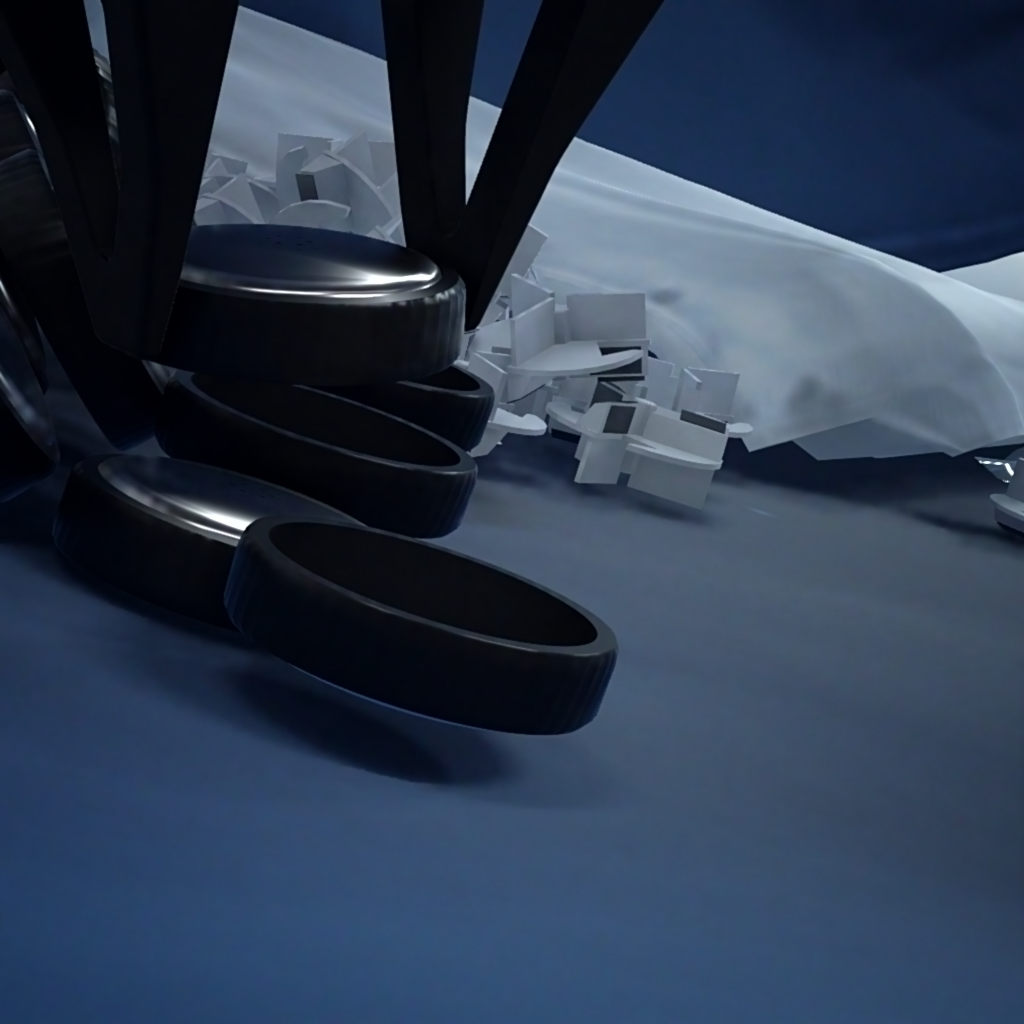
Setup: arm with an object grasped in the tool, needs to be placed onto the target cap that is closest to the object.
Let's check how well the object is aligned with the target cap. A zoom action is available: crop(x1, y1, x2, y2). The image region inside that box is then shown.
crop(40, 80, 560, 600)
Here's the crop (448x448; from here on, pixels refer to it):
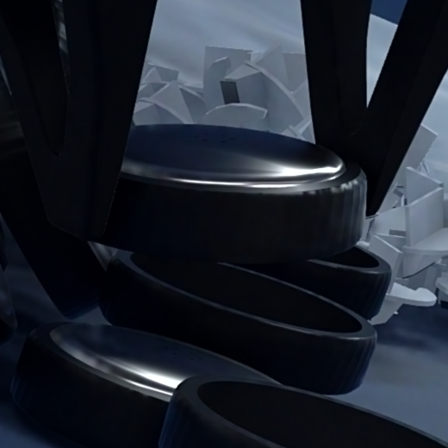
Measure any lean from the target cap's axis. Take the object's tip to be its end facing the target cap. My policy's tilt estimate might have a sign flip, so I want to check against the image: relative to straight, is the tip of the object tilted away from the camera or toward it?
The tip is tilted away from the camera.
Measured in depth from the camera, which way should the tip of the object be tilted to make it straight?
Toward the camera
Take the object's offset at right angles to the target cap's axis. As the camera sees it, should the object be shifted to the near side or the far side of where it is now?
the near side
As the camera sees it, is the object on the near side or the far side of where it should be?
the far side
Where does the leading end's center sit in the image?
(208, 224)
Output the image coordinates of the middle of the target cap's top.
(182, 353)
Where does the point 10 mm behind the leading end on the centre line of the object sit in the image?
(212, 172)
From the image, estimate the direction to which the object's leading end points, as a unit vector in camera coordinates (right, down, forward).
[-0.09, 0.96, 0.28]
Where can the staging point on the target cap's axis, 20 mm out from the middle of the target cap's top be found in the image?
(214, 251)
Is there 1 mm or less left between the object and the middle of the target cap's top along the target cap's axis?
no
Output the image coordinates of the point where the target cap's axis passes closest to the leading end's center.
(221, 230)
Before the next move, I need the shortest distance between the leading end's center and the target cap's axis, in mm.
3 mm
